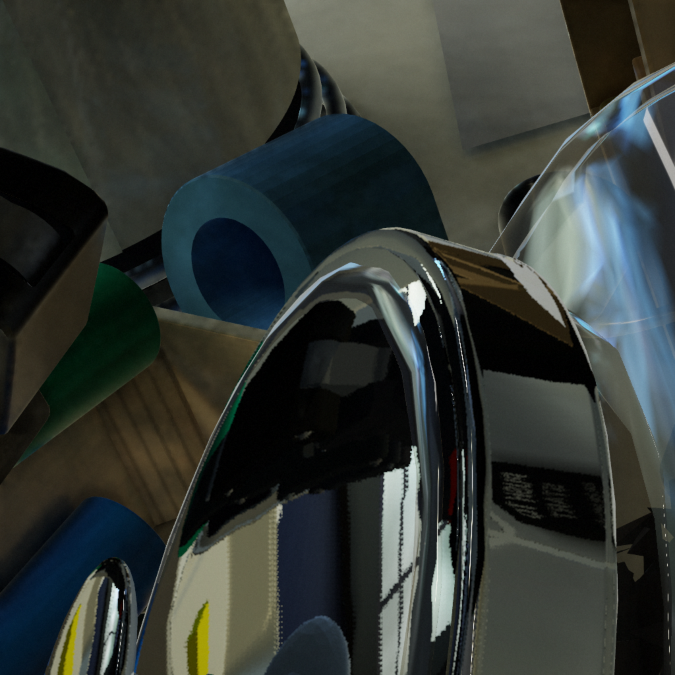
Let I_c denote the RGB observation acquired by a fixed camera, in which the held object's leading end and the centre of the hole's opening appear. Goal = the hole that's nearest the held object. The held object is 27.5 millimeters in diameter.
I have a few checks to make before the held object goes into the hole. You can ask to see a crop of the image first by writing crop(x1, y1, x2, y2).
crop(20, 70, 350, 400)
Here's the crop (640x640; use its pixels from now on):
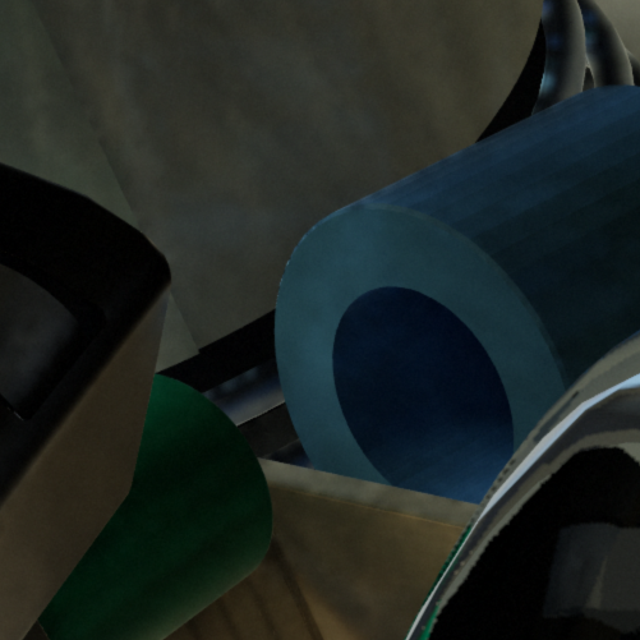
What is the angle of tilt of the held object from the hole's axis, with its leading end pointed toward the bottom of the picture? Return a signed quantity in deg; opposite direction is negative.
-6
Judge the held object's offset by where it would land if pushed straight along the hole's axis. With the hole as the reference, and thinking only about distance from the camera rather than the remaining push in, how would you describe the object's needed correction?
Closer to the camera
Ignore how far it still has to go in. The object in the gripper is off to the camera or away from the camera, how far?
Away from the camera, 1.6 mm.
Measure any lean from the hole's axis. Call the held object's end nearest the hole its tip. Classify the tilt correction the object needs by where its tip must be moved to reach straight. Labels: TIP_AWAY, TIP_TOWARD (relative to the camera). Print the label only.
TIP_TOWARD
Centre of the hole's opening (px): (421, 400)
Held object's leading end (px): (183, 476)
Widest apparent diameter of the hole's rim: 242 px
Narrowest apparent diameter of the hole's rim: 157 px
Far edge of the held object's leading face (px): (118, 512)
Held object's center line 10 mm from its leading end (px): (127, 516)
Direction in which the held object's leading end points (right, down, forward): [0.56, -0.46, 0.70]
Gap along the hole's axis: 36.3 mm
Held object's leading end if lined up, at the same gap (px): (213, 514)
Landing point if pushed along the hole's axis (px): (392, 364)
